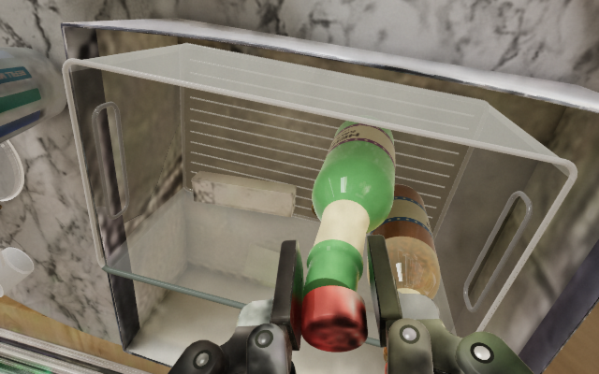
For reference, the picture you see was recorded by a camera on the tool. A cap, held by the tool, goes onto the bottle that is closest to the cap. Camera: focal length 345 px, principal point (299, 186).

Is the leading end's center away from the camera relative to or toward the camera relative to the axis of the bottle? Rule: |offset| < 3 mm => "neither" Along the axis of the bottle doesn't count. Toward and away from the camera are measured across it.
neither

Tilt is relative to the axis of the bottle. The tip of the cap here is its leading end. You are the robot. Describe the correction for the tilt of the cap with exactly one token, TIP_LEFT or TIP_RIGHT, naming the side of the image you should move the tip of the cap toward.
TIP_RIGHT

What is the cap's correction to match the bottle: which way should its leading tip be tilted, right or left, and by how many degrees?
Right, 7 degrees

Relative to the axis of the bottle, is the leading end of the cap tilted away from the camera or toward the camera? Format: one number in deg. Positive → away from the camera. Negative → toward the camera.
-9

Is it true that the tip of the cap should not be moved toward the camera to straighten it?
Yes

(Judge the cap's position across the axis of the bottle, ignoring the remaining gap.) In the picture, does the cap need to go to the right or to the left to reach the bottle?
It needs to go to the left.

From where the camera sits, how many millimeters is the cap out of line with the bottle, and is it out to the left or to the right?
2 mm, to the right

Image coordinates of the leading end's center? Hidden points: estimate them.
(333, 305)

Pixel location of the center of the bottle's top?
(328, 298)

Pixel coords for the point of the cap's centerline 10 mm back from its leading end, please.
(333, 328)

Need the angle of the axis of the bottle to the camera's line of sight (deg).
46 deg

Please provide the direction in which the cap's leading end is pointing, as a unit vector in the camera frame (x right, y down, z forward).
[0.09, -0.60, 0.80]

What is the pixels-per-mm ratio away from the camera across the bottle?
1.8

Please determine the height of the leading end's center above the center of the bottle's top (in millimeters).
3 mm

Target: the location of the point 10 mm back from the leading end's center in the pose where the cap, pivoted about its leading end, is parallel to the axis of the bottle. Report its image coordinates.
(330, 325)

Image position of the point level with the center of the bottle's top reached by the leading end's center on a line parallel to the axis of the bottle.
(334, 300)

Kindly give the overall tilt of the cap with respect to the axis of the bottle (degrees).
11 deg
